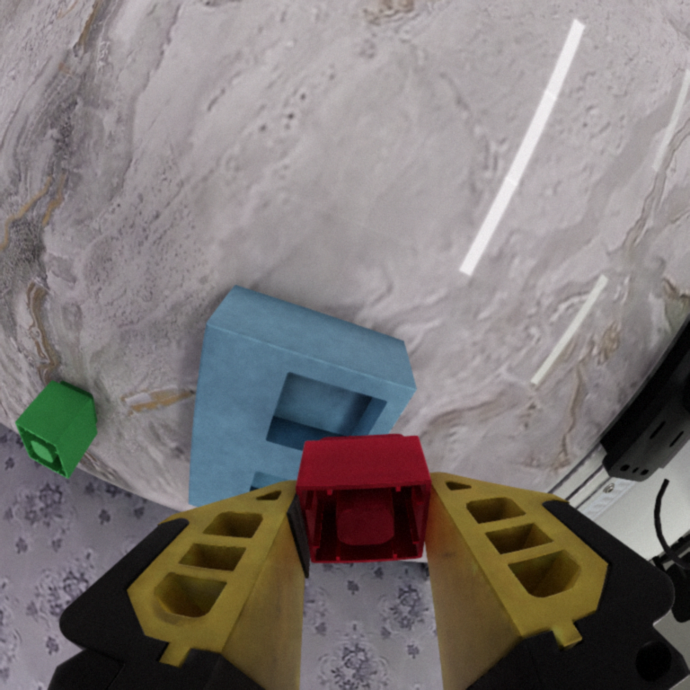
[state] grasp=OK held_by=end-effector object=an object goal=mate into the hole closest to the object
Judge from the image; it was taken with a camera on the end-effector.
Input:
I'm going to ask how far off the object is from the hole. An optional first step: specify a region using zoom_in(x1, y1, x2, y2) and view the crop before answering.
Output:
zoom_in(210, 220, 570, 580)
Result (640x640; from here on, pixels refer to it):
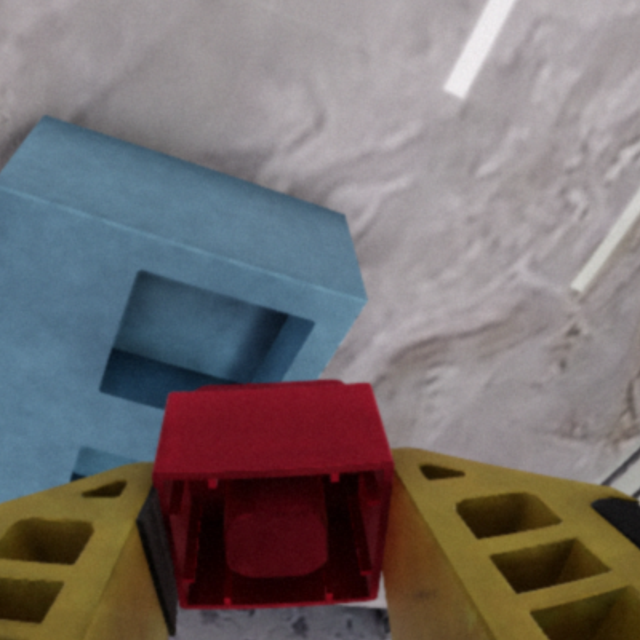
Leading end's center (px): (272, 443)
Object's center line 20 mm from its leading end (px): (275, 526)
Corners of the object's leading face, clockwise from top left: (188, 384), (350, 376), (345, 491), (203, 498)
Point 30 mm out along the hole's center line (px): (190, 482)
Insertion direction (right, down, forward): [0.01, -0.52, 0.86]
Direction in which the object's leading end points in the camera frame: [0.02, -0.33, 0.95]
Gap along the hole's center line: 22.3 mm
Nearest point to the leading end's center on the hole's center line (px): (193, 446)
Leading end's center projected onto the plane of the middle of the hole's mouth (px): (268, 356)
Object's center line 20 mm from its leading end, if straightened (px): (276, 541)
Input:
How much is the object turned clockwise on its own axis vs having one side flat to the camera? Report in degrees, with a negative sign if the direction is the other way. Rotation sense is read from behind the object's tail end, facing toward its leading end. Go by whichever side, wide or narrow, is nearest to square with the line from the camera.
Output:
0
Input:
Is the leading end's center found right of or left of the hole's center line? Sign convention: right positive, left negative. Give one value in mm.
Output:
13.8
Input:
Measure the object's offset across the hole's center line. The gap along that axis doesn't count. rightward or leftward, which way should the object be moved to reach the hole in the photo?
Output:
leftward
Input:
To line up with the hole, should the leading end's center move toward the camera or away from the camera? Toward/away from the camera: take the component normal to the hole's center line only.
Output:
Away
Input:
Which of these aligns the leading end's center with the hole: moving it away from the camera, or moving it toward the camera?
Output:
Away
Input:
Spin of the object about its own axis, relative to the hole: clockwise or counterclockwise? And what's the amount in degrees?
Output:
Counterclockwise, 24°
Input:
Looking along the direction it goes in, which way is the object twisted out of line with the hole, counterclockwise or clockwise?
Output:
It's twisted 24° counterclockwise out of line.
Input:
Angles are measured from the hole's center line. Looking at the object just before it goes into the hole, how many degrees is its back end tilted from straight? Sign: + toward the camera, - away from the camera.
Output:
+12°
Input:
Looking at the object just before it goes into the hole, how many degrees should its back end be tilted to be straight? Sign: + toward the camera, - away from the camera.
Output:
-12°
